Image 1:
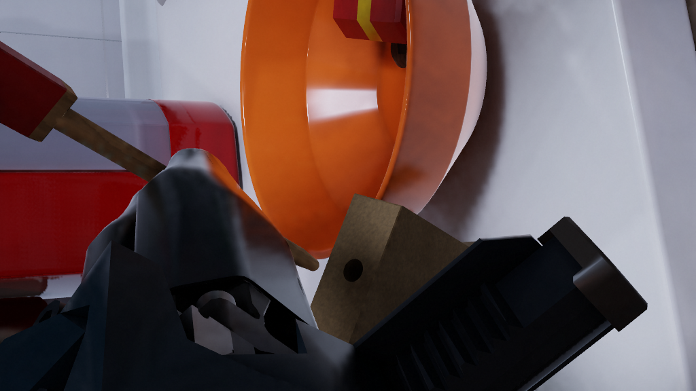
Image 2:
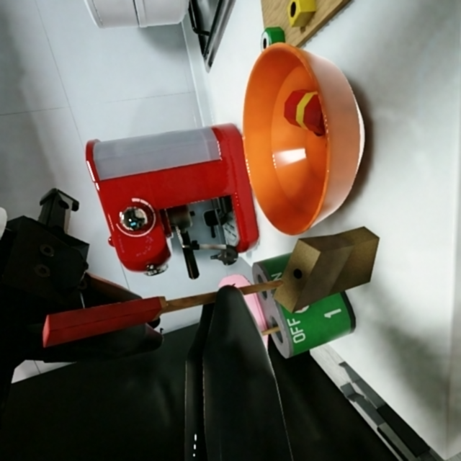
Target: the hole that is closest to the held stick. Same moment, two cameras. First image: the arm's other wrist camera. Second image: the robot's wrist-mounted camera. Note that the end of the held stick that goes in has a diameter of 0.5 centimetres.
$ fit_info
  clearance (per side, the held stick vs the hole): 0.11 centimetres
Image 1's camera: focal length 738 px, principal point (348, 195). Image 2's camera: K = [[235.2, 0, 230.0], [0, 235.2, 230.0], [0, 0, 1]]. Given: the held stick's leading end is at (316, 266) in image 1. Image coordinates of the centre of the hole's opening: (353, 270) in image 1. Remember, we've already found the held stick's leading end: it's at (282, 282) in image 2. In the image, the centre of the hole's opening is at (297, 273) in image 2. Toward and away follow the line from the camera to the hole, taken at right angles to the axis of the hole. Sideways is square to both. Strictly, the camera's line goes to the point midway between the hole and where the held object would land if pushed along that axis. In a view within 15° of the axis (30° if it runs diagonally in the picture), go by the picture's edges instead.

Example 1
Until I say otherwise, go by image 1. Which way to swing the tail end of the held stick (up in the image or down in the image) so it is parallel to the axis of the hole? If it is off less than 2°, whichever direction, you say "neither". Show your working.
Leading end at (316, 266)
50 mm back along its center line: (193, 194)
If it were straight, that would be at (186, 211)
The difference has a component of 17.8 px up in the image
At about 4.33 px/mm, that's 17.8 / 4.33 = 4.1 mm
Its tail end leans asin(4.1 / 50) = 5° that way, so its leading end points down in the image
So: down
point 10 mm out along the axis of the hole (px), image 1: (333, 261)
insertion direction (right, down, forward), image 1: [0.57, 0.33, 0.75]
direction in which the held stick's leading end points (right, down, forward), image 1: [0.54, 0.41, 0.73]
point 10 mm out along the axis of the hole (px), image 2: (289, 276)
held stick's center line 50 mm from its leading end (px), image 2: (228, 294)
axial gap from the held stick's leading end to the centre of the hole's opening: 17.1 mm
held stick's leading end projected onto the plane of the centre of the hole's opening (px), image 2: (296, 278)
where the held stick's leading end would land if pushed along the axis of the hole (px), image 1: (351, 281)

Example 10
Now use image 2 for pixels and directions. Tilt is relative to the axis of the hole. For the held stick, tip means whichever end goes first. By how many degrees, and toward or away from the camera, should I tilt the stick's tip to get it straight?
3 degrees, toward the camera.

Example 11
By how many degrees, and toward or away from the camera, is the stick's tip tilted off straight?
3 degrees, away from the camera.
